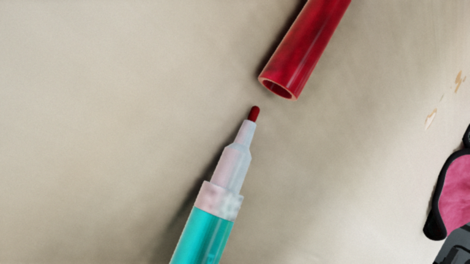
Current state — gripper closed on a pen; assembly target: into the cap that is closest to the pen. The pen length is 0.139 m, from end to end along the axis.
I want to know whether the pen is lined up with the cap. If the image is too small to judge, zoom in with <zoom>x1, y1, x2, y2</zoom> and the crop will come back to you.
<zoom>160, 60, 310, 210</zoom>
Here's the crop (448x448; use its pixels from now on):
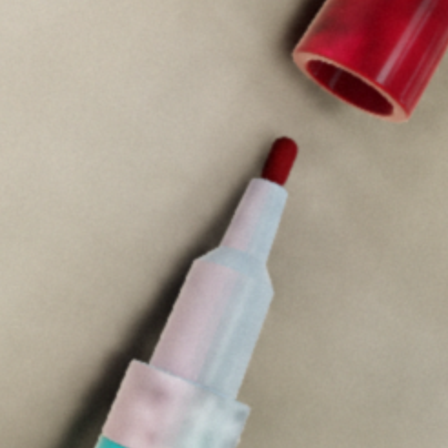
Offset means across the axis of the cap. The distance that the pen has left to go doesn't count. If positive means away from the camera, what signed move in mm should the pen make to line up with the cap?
-6.4 mm
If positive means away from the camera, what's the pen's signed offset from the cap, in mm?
+6.4 mm
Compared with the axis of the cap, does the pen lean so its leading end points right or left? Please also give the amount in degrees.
Left, 9°
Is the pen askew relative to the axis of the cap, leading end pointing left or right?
Left
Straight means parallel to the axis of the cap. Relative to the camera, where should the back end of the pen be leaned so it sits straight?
Away from the camera
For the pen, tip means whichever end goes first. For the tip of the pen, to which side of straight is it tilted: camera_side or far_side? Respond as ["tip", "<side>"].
["tip", "far_side"]
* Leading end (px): (288, 139)
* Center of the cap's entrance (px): (349, 88)
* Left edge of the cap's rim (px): (306, 63)
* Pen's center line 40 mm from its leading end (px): (173, 427)
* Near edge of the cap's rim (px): (356, 77)
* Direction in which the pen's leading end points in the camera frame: [0.37, -0.90, 0.22]
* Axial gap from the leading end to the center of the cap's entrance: 8.3 mm
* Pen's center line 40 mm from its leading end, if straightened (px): (132, 399)
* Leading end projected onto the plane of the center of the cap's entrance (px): (320, 85)
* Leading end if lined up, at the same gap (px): (315, 144)
